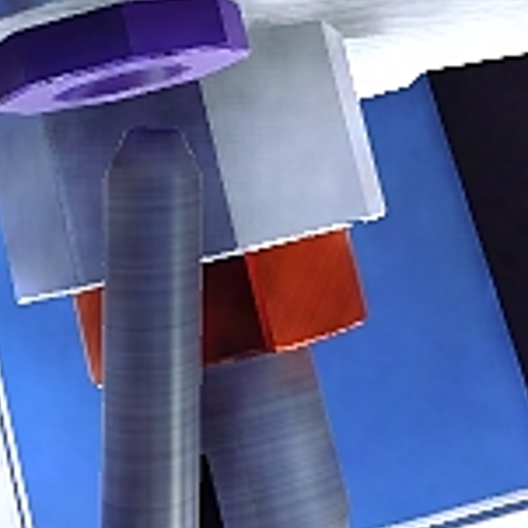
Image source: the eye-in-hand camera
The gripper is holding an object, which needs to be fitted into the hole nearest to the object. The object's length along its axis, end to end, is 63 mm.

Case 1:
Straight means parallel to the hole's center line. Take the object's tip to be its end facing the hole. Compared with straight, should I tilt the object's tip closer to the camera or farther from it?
Farther from the camera.

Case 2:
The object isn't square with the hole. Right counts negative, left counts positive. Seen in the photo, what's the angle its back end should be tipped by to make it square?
-13.4°

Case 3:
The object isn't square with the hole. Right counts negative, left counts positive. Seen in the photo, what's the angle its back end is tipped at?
13.4°

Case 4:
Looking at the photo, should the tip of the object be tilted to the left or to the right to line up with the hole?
To the left.

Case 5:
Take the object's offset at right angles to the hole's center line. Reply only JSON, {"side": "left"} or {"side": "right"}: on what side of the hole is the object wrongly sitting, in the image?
{"side": "right"}

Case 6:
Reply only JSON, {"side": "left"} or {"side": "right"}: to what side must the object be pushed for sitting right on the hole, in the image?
{"side": "left"}

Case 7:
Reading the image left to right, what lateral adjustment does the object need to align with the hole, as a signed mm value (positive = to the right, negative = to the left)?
-1.6 mm
